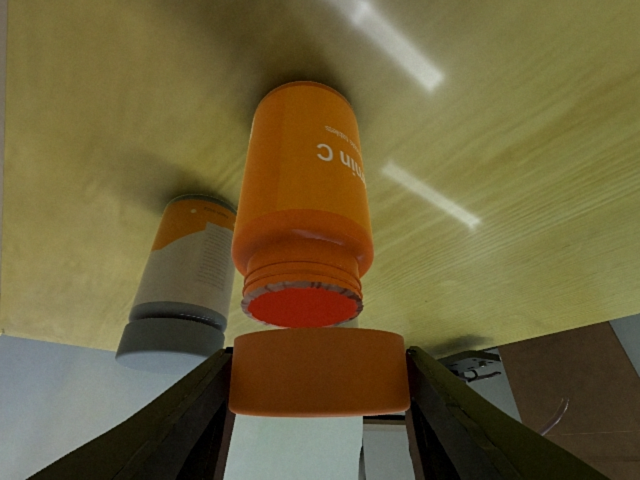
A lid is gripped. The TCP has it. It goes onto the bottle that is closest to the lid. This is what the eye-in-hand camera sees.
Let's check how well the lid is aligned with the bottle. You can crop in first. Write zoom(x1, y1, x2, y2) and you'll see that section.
zoom(170, 200, 450, 480)
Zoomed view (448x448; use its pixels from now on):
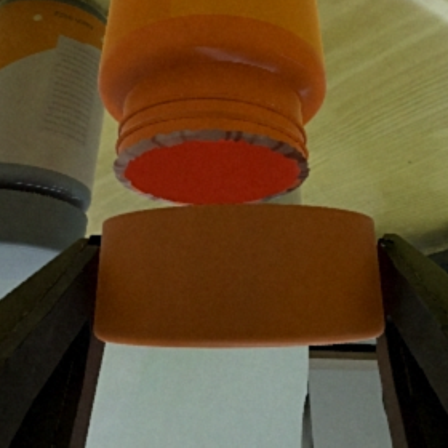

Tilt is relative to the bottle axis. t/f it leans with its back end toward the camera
false

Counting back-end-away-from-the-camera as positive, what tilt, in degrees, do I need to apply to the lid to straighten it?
-10 degrees

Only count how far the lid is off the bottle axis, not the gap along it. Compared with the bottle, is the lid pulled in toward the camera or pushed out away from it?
Pulled in

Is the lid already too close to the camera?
Yes

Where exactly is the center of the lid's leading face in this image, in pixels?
(238, 224)

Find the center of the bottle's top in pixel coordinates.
(212, 177)

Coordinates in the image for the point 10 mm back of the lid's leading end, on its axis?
(238, 281)

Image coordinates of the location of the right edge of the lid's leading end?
(369, 223)

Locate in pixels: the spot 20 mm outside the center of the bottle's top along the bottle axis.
(211, 280)

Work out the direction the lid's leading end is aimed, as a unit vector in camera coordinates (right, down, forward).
[-0.01, -0.91, 0.42]

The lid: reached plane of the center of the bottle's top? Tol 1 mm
no

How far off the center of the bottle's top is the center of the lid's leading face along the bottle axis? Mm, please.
10.7 mm

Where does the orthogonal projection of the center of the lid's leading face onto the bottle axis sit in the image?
(211, 229)

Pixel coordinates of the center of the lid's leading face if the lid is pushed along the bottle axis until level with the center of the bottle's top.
(237, 171)
